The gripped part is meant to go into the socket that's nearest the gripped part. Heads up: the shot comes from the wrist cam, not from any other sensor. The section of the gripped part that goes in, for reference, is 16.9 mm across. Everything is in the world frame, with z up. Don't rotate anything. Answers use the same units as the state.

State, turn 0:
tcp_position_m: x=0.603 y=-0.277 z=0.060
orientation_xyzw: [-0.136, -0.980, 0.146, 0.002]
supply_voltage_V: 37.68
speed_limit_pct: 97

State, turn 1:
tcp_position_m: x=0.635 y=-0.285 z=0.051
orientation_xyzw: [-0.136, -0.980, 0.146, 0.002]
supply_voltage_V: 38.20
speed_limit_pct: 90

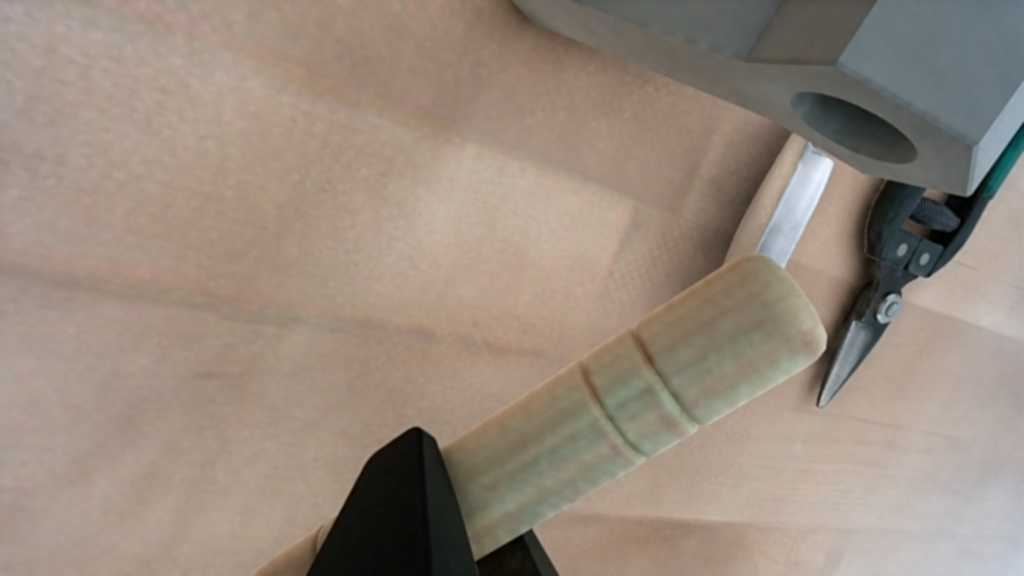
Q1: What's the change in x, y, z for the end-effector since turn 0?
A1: x=0.032 y=-0.008 z=-0.009
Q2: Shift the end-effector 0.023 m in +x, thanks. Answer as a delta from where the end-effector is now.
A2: x=0.023 y=0.000 z=0.000
